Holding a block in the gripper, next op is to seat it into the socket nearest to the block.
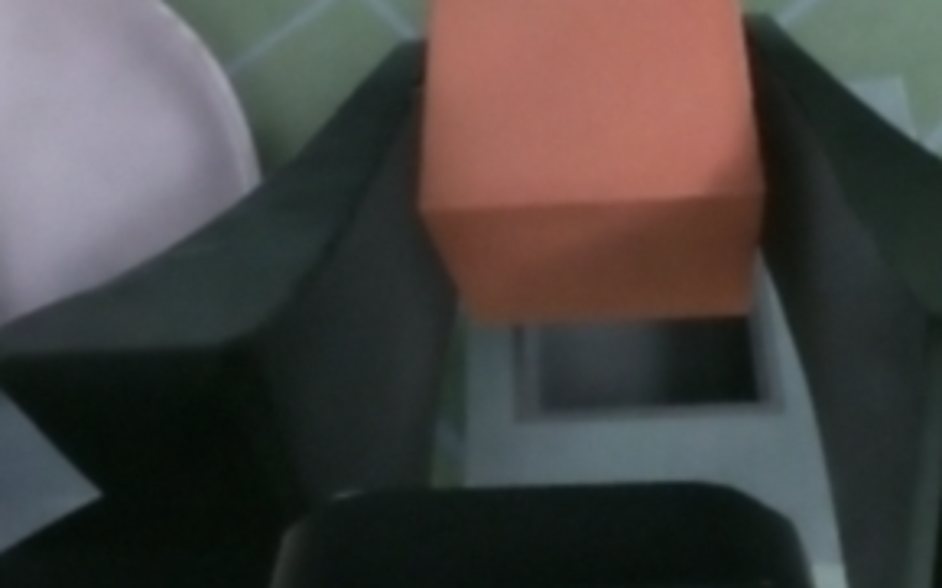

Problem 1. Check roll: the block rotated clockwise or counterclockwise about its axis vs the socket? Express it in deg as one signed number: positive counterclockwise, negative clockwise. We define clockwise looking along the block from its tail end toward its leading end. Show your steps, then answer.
Across its leading end, its midline runs from (475, 202) to (734, 189)
Matched to the socket, that would run from (475, 203) to (734, 187)
So it's rolled about 1° clockwise
So: -1
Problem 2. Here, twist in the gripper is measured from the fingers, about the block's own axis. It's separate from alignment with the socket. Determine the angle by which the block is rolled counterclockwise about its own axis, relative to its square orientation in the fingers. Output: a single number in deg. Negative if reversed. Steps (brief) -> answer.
Across its leading end, its midline runs from (475, 202) to (734, 189)
Square in the fingers, that would run from (475, 202) to (734, 189)
So it's rolled about 0°
So: 0
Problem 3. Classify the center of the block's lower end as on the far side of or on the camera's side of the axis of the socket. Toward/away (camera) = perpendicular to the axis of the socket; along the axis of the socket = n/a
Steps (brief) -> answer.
Leading end at (603, 196), socket at (638, 288)
Gap along the axis ≈ 27.6 mm
Pushed straight in, it lands at (614, 267)
Its miss has a component of 23.7 px away from the camera
Scale that way ≈ 6.19 px/mm
Offset = 23.7 / 6.19 = 3.8 mm
So: Far side
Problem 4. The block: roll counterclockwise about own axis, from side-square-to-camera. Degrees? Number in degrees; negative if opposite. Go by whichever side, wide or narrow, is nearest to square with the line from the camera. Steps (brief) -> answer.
Across its leading end, its midline runs from (475, 202) to (734, 189)
Square to the camera, that would run from (475, 213) to (732, 178)
So it's rolled about 5° clockwise
So: -5
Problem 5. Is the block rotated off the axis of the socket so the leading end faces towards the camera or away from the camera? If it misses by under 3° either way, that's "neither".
neither
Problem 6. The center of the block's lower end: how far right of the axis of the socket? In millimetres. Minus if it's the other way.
-3.2
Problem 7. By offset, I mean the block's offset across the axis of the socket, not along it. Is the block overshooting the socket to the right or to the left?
left
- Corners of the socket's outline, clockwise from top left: (522, 189), (741, 176), (772, 401), (525, 411)
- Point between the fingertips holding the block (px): (592, 92)
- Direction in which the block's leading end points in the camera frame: [0.14, 0.57, 0.81]
